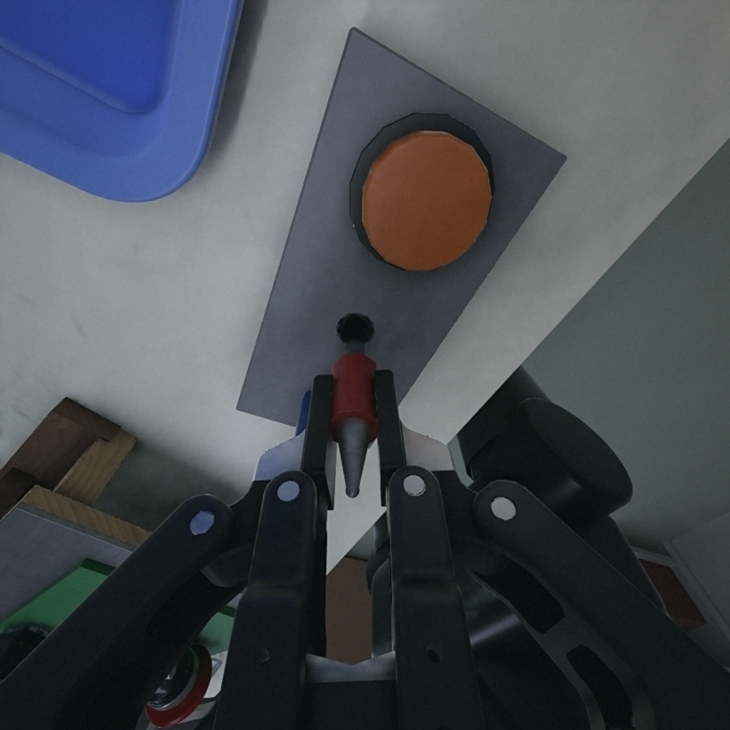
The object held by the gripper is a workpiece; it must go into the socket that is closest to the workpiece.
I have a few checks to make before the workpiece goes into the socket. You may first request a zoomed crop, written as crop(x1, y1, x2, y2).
crop(300, 300, 400, 400)
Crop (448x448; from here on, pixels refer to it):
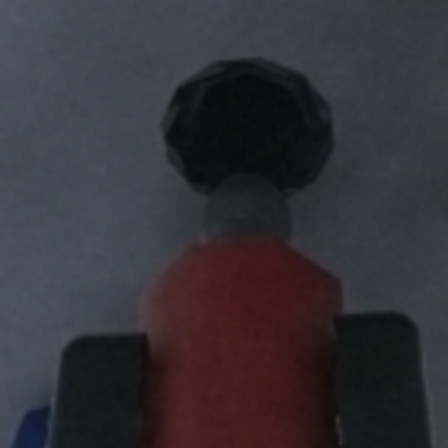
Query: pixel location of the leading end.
(247, 193)
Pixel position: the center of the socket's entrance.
(248, 134)
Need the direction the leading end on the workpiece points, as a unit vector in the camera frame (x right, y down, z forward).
[-0.01, -0.61, 0.79]
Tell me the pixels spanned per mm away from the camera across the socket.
9.8
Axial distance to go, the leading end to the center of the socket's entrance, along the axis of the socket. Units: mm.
1 mm
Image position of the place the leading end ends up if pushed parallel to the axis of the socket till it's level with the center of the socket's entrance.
(248, 185)
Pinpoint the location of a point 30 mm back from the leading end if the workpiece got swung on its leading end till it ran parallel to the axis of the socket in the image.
(238, 413)
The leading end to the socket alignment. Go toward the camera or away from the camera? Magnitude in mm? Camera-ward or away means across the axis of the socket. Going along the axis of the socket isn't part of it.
toward, 5 mm
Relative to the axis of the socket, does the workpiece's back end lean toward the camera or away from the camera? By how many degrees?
away, 1°
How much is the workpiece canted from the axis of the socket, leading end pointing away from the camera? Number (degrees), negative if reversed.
-1
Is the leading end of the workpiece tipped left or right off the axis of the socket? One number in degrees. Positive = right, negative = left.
-1
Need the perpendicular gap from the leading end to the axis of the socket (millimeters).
5 mm
